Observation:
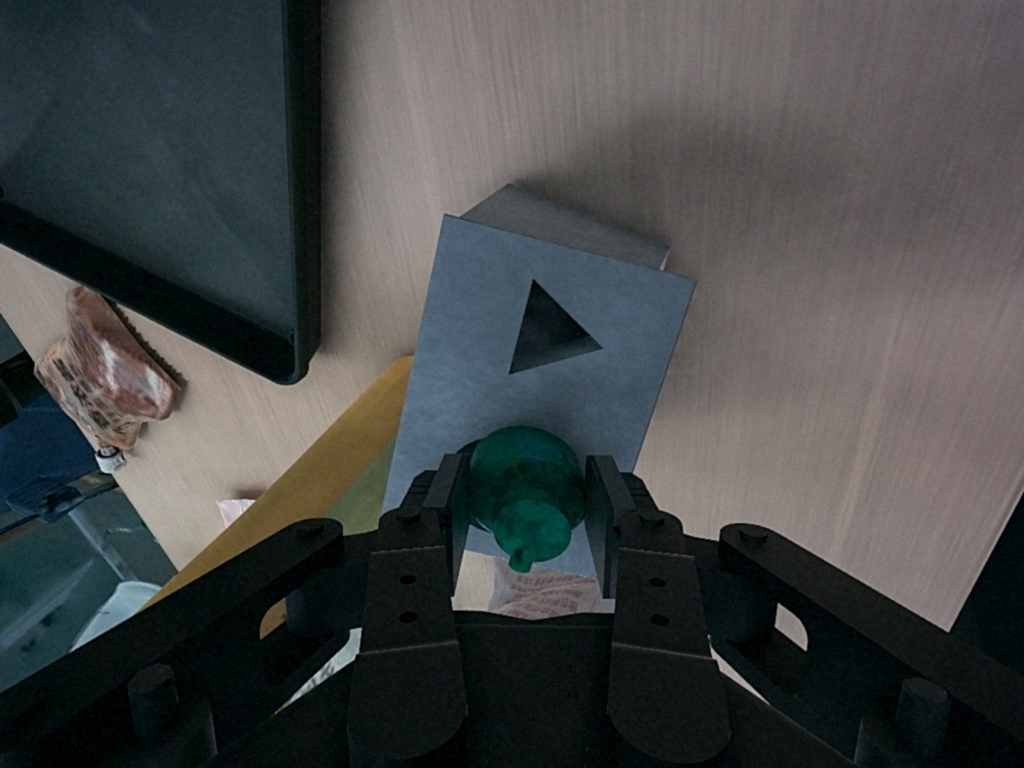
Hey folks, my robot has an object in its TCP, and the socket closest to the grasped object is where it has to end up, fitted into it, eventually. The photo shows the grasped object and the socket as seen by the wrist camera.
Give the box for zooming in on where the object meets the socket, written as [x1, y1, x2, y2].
[390, 320, 700, 630]
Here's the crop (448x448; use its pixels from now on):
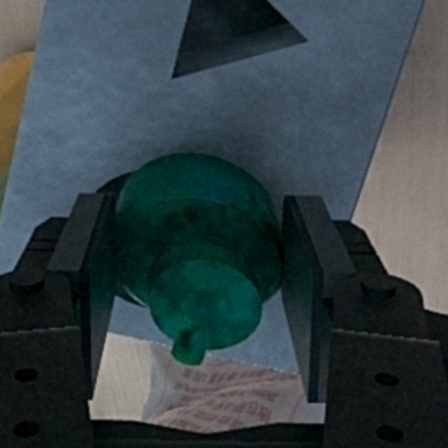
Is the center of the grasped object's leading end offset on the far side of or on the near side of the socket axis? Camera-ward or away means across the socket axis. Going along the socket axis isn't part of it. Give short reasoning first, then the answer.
Leading end at [198, 217], socket at [168, 241]
Gap along the axis ≈ 0.3 mm
Pushed straight in, it lands at [198, 216]
Its miss has a component of 24.7 px to the near side
Scale that way ≈ 4.21 px/mm
Offset = 24.7 / 4.21 = 5.9 mm
Answer: Near side
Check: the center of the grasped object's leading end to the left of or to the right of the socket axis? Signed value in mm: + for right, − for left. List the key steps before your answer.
Leading end at [198, 217], socket at [168, 241]
Gap along the axis ≈ 0.3 mm
Pushed straight in, it lands at [198, 216]
Its miss has a component of 29.7 px right
Scale that way ≈ 4.58 px/mm
Offset = 29.7 / 4.58 = 6.5 mm
Answer: 6.5
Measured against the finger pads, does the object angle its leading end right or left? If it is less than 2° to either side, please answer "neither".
neither
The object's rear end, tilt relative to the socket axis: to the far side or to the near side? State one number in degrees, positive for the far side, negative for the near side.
1
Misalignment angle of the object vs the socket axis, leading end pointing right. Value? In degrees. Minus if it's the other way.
0
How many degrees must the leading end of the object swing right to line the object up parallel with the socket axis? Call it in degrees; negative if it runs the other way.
0
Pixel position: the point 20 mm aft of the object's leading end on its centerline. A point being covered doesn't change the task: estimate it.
[201, 261]
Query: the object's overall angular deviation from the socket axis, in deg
1
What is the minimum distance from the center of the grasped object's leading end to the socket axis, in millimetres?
8.7
